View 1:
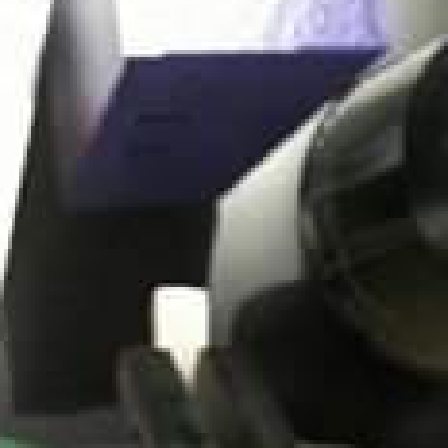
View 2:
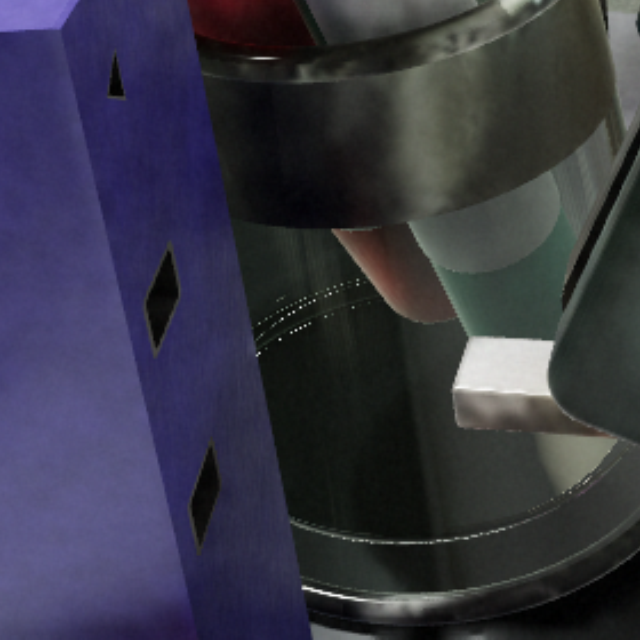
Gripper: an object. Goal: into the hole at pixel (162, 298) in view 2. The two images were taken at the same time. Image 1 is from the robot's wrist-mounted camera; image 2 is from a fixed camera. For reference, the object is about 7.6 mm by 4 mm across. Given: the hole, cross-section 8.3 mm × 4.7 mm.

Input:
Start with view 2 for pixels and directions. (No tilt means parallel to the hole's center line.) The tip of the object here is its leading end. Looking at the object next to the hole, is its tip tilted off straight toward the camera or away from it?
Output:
Its tip is tilted off away from the camera.

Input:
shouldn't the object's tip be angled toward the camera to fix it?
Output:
yes

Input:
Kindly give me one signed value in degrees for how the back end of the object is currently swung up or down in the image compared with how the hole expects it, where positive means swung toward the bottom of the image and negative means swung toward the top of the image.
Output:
+3.6°

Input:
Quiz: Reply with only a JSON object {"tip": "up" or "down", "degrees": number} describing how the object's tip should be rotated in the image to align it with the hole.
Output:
{"tip": "down", "degrees": 3.6}

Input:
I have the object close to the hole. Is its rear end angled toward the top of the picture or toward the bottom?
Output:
Bottom

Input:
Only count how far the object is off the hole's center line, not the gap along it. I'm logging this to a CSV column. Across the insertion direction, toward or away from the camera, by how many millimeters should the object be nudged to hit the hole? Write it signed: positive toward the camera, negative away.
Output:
7

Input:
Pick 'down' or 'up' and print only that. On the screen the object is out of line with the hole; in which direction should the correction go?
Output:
up
